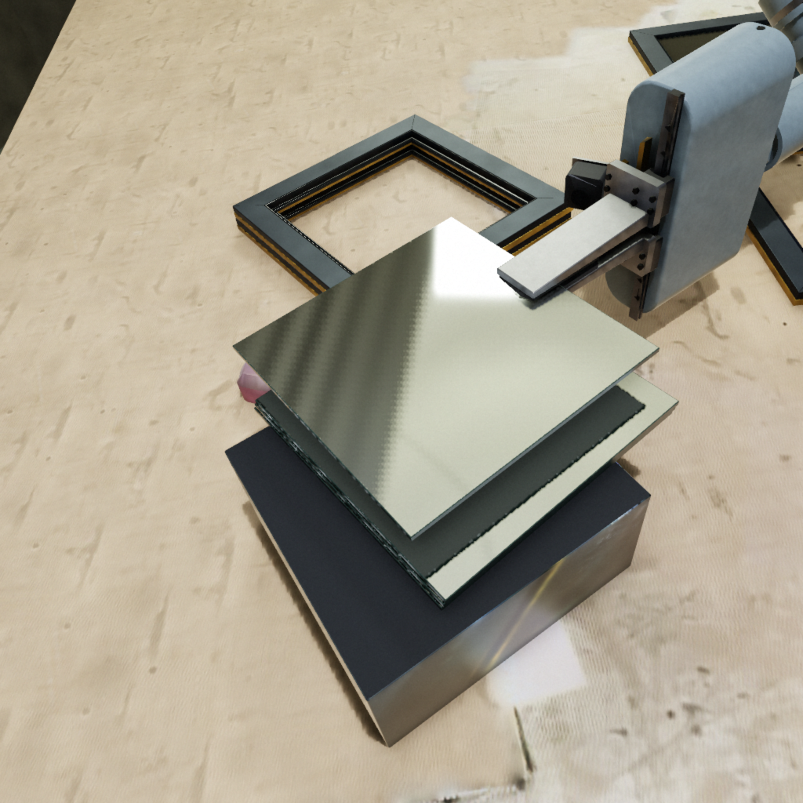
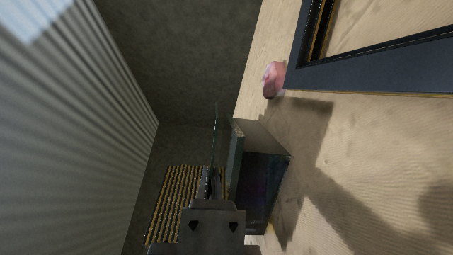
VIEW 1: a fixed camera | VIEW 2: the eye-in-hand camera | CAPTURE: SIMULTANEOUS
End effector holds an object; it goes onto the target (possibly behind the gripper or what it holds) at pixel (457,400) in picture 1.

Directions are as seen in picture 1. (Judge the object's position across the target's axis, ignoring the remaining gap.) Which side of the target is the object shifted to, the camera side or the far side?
The far side, 19 mm.
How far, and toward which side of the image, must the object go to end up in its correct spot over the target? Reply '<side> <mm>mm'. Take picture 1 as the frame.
right 9mm
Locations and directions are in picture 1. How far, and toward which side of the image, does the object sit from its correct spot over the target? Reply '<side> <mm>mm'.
left 9mm
